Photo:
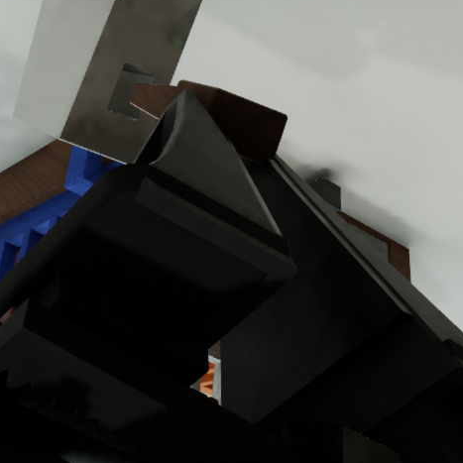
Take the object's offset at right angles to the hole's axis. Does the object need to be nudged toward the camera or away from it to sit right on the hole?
Away from it

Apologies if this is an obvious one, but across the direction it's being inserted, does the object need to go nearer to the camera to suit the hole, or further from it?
further

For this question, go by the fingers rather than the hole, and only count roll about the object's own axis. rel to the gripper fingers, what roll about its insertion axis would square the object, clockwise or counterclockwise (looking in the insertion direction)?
clockwise

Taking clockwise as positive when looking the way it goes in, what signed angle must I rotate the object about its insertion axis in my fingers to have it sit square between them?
11°
